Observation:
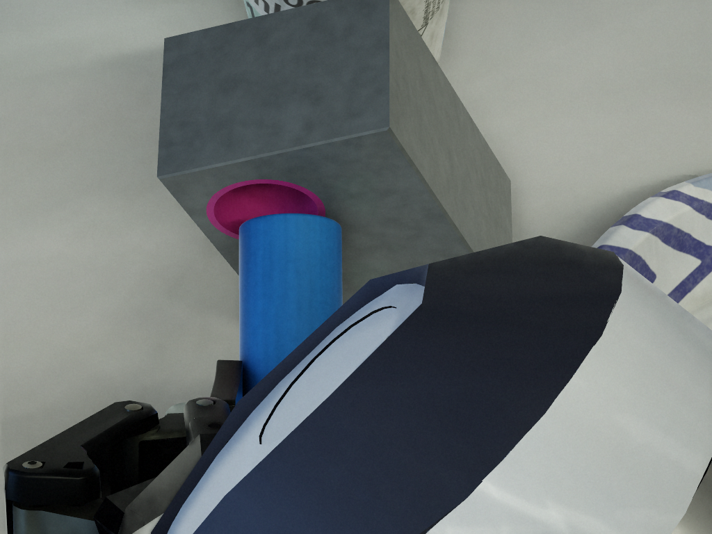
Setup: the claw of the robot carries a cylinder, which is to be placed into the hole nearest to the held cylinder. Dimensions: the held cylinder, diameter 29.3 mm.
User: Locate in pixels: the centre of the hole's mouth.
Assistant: [265, 212]
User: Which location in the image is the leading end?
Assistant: [290, 226]
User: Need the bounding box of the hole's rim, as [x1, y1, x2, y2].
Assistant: [213, 183, 317, 239]
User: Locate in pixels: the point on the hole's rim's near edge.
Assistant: [266, 183]
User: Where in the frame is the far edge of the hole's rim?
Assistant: [265, 239]
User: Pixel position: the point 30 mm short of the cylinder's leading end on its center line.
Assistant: [291, 328]
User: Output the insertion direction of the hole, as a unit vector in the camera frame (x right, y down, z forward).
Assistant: [0.01, -0.85, 0.52]
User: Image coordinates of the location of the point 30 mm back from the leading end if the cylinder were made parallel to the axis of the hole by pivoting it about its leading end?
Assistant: [288, 317]
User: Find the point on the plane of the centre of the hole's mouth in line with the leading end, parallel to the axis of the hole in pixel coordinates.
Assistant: [290, 209]
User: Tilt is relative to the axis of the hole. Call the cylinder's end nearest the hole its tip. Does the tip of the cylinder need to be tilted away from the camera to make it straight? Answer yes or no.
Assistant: yes
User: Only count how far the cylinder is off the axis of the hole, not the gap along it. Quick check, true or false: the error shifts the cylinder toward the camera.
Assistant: True
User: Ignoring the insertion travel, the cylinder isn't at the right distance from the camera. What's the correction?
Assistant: Move it farther from the camera.
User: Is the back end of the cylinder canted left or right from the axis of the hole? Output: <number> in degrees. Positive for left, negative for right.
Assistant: -2
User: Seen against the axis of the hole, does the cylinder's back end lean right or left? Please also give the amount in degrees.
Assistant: Right, 2 degrees
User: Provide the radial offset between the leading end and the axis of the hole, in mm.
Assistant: 7.3 mm
